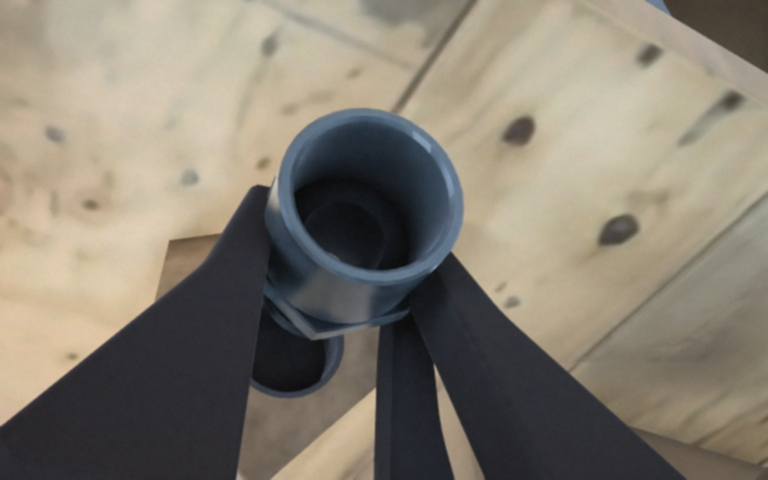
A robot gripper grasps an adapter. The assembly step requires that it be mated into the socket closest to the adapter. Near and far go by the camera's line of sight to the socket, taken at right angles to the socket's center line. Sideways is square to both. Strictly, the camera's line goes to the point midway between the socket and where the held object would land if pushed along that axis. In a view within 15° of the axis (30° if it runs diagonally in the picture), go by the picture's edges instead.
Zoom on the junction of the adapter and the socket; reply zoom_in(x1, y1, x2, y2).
zoom_in(150, 120, 500, 470)
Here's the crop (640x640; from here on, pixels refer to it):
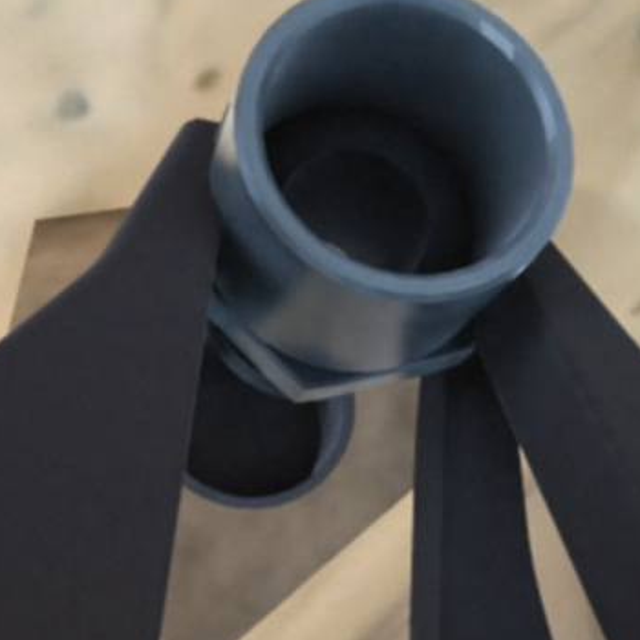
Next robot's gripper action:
Shift the adapter 2 mm to the near side. Then guide it straight in.
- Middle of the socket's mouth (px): [251, 402]
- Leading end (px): [303, 300]
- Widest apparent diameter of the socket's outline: 191 px
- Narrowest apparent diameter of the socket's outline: 184 px
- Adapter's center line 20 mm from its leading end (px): [345, 232]
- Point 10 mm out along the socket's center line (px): [263, 380]
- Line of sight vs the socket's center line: 16.4 deg
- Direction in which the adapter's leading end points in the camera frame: [-0.26, 0.34, 0.90]
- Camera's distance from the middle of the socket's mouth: 17.7 cm
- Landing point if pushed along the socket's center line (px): [255, 387]
